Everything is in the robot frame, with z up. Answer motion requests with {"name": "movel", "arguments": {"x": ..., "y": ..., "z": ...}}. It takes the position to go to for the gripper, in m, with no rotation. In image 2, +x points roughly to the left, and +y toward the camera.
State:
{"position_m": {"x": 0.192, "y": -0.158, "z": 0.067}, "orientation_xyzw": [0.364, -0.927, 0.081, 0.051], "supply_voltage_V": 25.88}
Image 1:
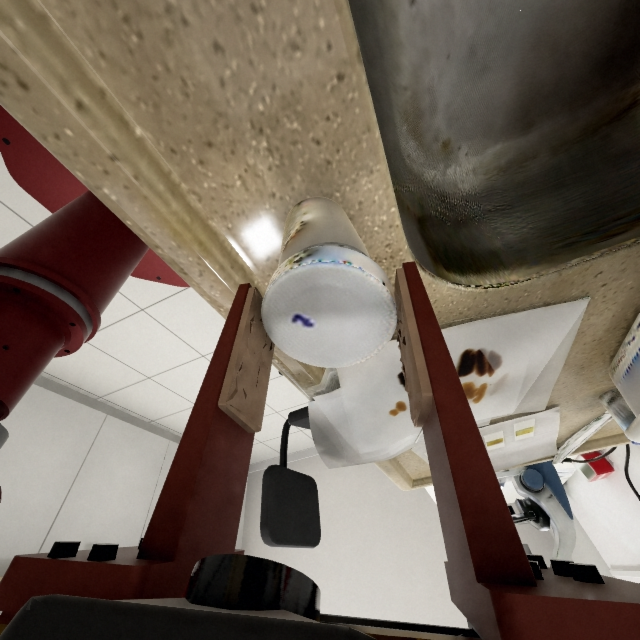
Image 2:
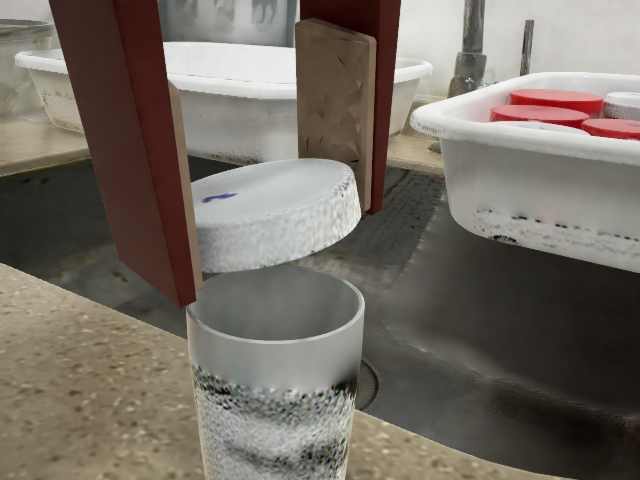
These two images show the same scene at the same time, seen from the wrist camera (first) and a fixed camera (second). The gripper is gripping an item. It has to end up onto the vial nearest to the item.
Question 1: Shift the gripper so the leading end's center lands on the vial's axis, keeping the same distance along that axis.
{"name": "movel", "arguments": {"x": 0.189, "y": -0.155, "z": 0.067}}
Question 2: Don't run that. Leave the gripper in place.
{"name": "movel", "arguments": {"x": 0.192, "y": -0.158, "z": 0.067}}
